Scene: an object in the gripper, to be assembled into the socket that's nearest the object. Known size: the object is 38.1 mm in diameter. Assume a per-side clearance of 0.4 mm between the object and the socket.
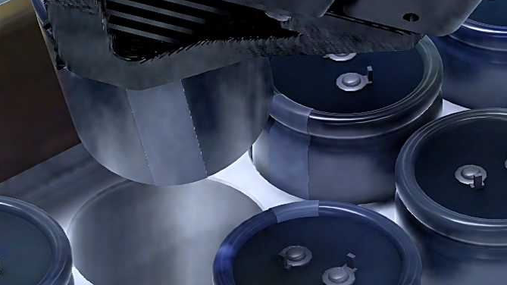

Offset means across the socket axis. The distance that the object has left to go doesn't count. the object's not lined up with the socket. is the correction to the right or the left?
to the left
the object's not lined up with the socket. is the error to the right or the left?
to the right
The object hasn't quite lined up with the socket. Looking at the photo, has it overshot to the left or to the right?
It has overshot to the right.
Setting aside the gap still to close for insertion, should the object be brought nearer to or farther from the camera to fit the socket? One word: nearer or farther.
farther
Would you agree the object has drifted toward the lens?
Yes
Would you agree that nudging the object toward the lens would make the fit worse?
Yes
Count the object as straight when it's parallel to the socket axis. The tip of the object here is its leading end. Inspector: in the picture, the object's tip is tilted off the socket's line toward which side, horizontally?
Right
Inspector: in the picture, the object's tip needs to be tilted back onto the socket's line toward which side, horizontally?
Left
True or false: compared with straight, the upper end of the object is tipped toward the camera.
True
